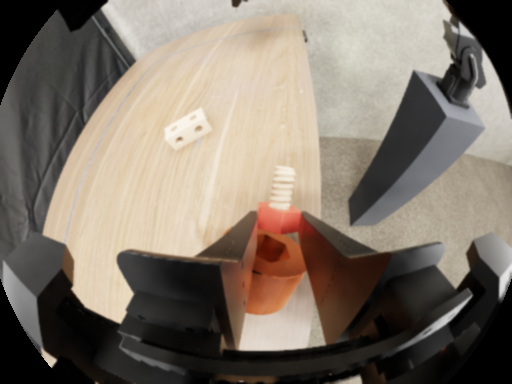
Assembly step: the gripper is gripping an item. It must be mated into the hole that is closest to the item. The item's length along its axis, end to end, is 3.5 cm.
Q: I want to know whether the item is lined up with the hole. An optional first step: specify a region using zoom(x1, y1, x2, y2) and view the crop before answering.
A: zoom(200, 120, 370, 290)
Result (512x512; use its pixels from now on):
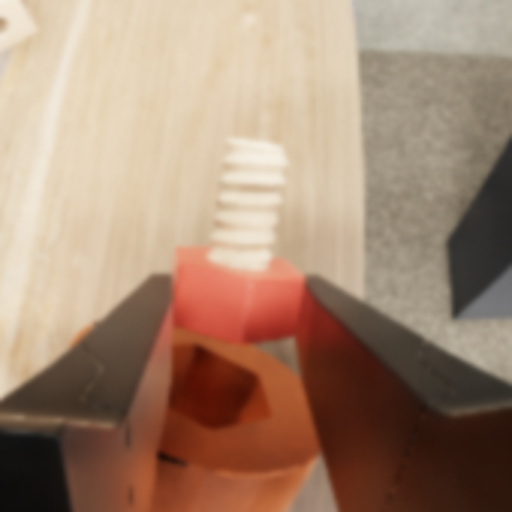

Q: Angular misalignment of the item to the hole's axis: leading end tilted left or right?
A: Right

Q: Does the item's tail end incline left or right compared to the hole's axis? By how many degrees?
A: 10° left
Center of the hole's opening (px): (202, 381)
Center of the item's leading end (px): (227, 320)
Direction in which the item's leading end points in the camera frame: [-0.14, 0.98, 0.16]
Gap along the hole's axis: 15 mm
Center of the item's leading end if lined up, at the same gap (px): (226, 320)
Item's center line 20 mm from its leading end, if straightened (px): (262, 227)
